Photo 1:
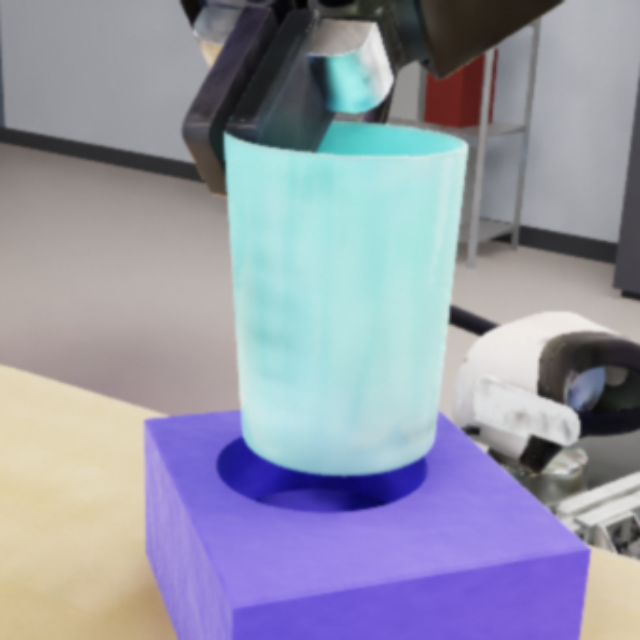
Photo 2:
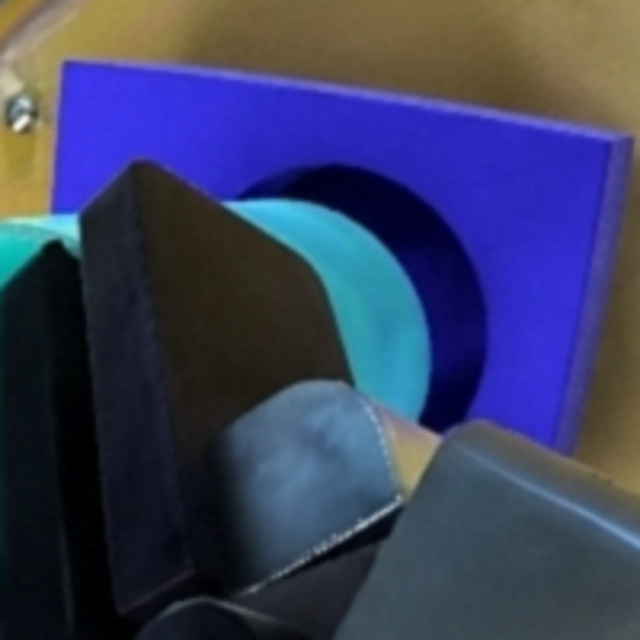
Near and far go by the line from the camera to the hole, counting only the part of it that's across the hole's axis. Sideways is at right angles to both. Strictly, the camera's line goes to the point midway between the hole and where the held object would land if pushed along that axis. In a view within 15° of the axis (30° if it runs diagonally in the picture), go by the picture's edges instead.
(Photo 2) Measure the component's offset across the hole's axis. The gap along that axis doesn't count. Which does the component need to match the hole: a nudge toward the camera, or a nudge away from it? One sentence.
It needs a nudge toward the camera.
